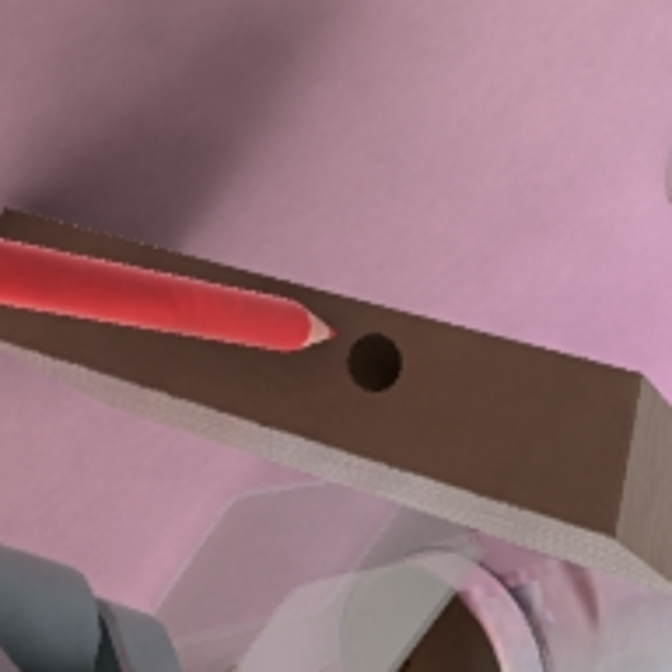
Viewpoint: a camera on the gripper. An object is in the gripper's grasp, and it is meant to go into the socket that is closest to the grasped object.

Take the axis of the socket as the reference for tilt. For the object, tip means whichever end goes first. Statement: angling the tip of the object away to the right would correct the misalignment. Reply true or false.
false

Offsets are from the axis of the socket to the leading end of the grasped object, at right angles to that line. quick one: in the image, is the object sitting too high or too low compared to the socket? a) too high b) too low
a

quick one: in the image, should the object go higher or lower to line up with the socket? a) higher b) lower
b

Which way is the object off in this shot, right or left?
It's off to the left.

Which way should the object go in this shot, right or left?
It should go right.

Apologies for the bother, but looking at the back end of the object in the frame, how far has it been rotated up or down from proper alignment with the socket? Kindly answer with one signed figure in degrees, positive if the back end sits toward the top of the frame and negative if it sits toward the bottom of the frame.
-8°
